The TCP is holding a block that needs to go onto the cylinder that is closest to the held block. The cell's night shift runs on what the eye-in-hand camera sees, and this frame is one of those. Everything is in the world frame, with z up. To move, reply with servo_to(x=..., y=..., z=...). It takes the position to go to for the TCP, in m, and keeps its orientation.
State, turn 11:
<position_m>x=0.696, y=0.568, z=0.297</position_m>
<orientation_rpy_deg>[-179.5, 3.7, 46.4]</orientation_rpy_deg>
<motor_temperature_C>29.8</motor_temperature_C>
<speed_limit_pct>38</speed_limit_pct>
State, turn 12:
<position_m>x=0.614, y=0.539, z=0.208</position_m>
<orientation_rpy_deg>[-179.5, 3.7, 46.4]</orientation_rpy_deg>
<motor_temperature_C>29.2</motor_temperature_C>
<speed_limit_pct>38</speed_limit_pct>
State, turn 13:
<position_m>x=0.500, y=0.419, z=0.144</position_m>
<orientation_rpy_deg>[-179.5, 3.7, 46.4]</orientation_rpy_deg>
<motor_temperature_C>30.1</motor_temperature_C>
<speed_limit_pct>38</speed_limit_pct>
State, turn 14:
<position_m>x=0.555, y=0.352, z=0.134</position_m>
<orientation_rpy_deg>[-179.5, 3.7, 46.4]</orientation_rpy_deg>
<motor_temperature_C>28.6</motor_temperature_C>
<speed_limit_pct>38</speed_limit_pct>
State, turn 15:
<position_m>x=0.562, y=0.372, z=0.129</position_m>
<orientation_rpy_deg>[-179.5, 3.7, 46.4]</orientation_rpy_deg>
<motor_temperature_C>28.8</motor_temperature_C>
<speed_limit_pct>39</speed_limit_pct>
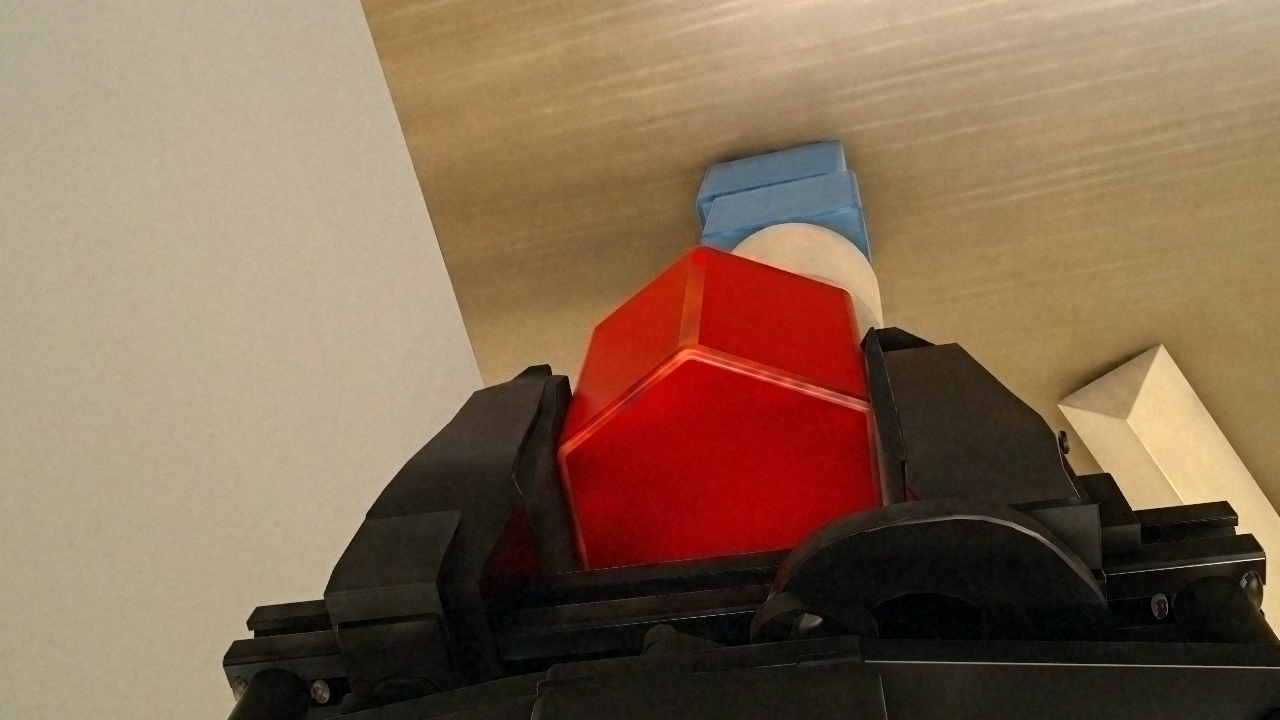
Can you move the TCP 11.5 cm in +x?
servo_to(x=0.677, y=0.372, z=0.129)
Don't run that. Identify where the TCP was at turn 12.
x=0.614, y=0.539, z=0.208
